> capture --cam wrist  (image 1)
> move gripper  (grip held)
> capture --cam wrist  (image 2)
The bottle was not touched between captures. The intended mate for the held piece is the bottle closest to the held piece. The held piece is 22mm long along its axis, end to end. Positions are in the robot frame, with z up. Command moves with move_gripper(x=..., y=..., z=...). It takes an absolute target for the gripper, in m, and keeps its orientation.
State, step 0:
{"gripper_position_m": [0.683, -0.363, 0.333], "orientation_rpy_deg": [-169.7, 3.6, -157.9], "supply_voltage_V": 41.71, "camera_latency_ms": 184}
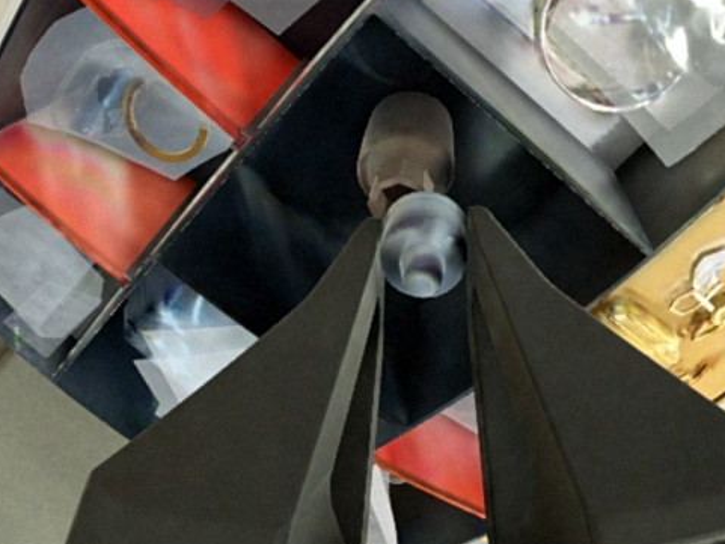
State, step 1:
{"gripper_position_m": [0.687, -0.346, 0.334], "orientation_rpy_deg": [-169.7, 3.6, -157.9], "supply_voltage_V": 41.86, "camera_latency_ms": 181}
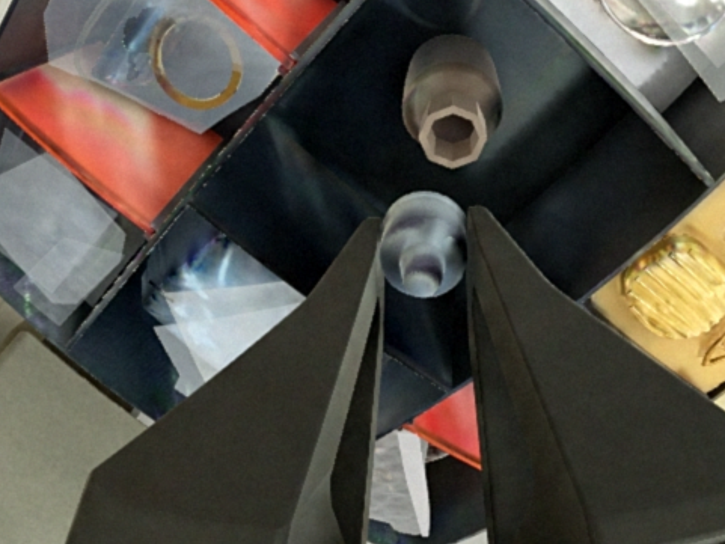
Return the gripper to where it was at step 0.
move_gripper(x=0.683, y=-0.363, z=0.333)
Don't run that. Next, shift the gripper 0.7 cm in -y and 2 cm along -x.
move_gripper(x=0.667, y=-0.353, z=0.334)
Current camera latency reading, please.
181 ms
